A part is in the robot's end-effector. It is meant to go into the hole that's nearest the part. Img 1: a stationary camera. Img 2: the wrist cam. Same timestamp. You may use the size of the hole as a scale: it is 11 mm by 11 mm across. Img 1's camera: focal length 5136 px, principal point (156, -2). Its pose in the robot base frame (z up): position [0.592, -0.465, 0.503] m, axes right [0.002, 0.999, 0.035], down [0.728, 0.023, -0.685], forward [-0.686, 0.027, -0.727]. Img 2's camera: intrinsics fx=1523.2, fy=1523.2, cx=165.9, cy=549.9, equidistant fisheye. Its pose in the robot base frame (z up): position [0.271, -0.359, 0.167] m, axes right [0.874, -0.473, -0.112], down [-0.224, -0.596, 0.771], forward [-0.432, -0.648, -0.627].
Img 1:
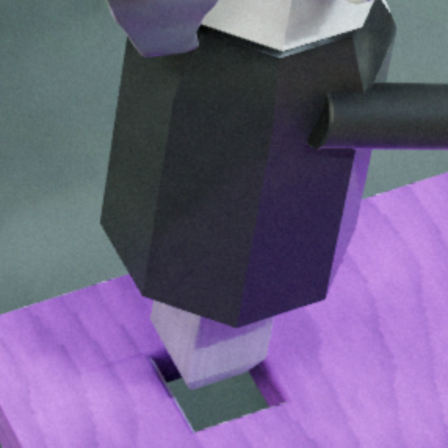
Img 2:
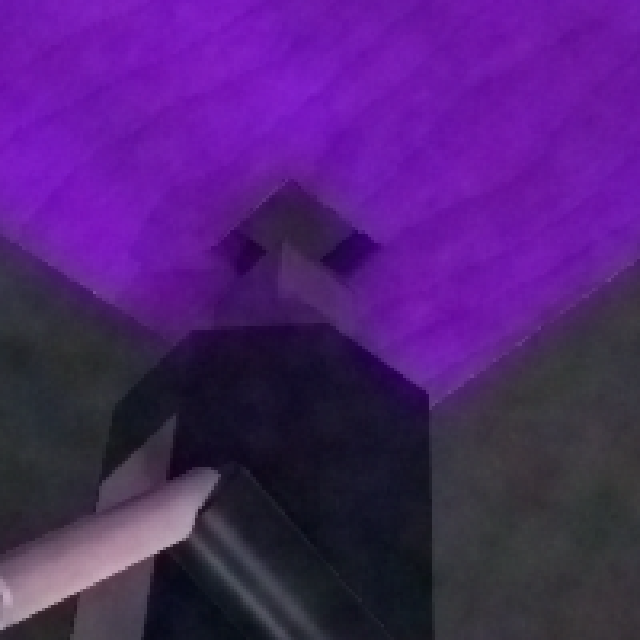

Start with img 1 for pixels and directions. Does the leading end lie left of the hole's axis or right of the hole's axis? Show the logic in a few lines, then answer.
Leading end at (204, 358), hole at (219, 376)
Gap along the axis ≈ 1.7 mm
Pushed straight in, it lands at (204, 368)
Its miss has a component of 16.3 px left
Scale that way ≈ 8.87 px/mm
Offset = 16.3 / 8.87 = 1.8 mm
=> left

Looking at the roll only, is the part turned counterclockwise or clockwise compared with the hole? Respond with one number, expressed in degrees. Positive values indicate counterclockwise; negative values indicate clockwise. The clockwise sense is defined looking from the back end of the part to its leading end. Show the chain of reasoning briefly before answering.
Across its leading end, its midline runs from (172, 369) to (236, 348)
Matched to the hole, that would run from (171, 368) to (237, 349)
So it's rolled about 2° counterclockwise
=> 2

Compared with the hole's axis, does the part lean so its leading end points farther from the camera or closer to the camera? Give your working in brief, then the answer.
If it were straight, the part would be seen about 39° from end-on
It's seen about 37° from end-on
Its back end leans 39 - 37 = 2° closer to the camera, so its leading end points farther from the camera
=> farther

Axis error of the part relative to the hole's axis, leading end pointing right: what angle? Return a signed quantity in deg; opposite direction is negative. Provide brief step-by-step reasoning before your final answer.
Leading end at (204, 358)
50 mm back along its center line: (254, 74)
If it were straight, that would be at (224, 59)
The difference has a component of 31.2 px right
At about 9.49 px/mm, that's 31.2 / 9.49 = 3.3 mm
Its back end leans asin(3.3 / 50) = 4° that way, so its leading end points left
=> -4
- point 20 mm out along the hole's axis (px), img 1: (227, 262)
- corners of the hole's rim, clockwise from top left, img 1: (151, 355), (245, 324), (288, 398), (193, 430)
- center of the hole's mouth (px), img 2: (294, 250)
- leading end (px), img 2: (289, 277)
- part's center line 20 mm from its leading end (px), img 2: (279, 414)
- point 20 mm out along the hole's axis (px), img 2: (282, 395)
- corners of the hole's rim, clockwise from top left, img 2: (208, 251), (287, 181), (380, 248), (299, 314)
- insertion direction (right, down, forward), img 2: [0.11, -0.77, 0.63]
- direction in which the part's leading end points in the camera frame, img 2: [0.11, -0.72, 0.68]
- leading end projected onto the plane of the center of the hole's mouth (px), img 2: (290, 266)

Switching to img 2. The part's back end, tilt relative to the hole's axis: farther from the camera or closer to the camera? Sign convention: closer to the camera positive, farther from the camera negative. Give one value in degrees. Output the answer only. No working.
4

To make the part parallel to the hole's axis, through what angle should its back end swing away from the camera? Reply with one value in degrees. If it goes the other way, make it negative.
4
